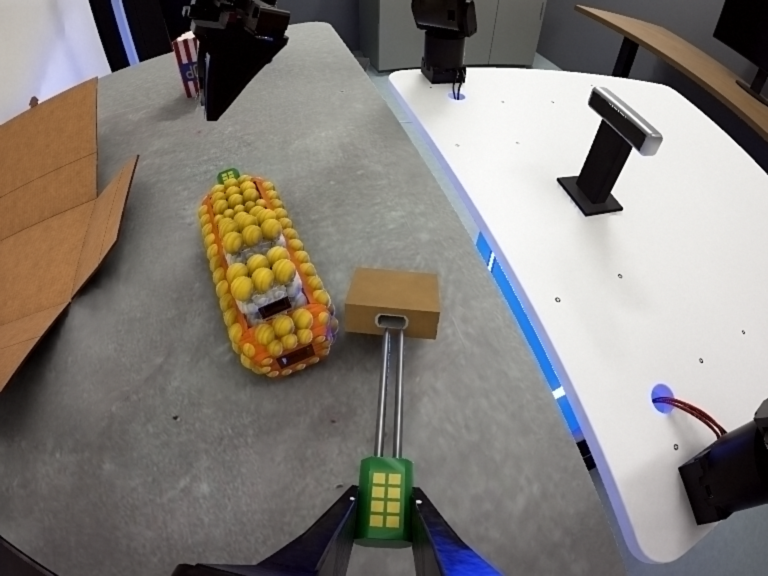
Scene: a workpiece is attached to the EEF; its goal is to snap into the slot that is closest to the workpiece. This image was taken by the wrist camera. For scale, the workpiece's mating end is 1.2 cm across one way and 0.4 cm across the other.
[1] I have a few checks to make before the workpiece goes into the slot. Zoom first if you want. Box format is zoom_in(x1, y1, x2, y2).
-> zoom_in(340, 300, 440, 400)
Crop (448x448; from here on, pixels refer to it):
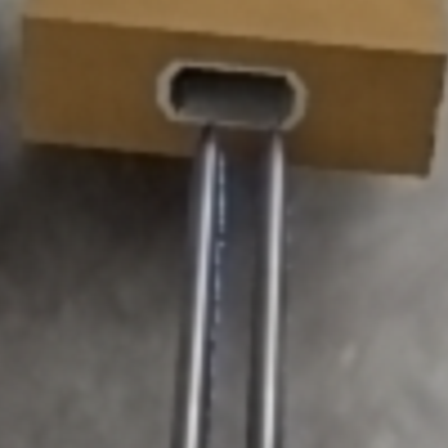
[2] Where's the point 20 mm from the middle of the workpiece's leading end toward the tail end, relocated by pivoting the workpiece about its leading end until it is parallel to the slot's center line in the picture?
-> (232, 227)
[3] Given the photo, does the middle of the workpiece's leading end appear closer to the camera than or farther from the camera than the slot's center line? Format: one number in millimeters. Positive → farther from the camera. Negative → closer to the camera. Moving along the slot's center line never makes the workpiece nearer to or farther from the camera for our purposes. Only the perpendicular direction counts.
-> 3.8
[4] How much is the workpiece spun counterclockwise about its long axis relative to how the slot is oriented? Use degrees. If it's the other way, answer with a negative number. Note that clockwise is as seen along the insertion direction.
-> 1
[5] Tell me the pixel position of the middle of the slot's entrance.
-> (231, 96)
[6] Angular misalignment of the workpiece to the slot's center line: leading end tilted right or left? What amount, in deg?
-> 3° left
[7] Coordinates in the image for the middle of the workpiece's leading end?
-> (242, 128)
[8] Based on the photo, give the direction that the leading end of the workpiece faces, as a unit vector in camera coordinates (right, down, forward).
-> [0.05, -0.63, 0.78]
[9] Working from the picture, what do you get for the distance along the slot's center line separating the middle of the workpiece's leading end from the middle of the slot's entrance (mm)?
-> 1.3
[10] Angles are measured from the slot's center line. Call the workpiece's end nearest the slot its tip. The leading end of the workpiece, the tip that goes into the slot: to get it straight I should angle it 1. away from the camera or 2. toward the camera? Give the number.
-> 1
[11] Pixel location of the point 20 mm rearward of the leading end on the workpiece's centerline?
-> (237, 248)
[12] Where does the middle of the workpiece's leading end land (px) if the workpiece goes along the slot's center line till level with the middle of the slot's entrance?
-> (243, 122)
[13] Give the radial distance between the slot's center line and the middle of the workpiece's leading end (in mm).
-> 4.2
